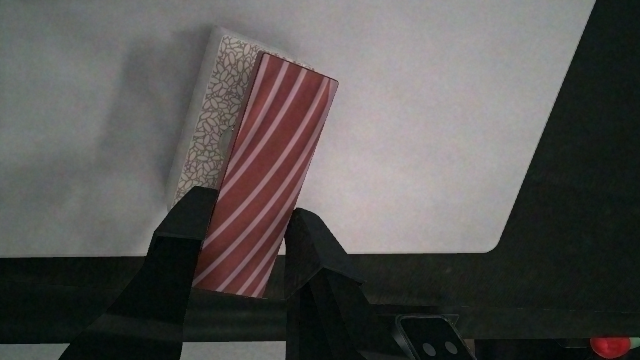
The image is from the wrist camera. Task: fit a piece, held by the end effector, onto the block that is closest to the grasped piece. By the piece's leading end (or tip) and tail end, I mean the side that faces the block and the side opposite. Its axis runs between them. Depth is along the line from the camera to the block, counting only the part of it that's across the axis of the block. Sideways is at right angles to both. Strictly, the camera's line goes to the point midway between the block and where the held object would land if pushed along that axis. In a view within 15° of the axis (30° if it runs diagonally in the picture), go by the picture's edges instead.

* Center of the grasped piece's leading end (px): (258, 176)
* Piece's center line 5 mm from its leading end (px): (260, 181)
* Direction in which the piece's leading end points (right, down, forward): [-0.27, -0.31, 0.91]
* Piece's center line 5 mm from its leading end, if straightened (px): (262, 182)
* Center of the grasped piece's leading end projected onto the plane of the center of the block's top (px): (242, 149)
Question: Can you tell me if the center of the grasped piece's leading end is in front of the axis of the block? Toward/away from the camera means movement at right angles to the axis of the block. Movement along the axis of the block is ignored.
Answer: No
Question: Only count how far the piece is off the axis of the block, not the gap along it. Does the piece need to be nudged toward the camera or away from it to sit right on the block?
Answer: Toward it
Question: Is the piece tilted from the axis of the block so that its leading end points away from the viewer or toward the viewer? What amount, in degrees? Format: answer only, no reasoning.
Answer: 9 degrees away
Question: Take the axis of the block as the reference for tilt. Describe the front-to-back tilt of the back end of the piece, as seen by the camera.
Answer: Leaning toward the camera
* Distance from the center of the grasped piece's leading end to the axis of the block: 1.8 mm
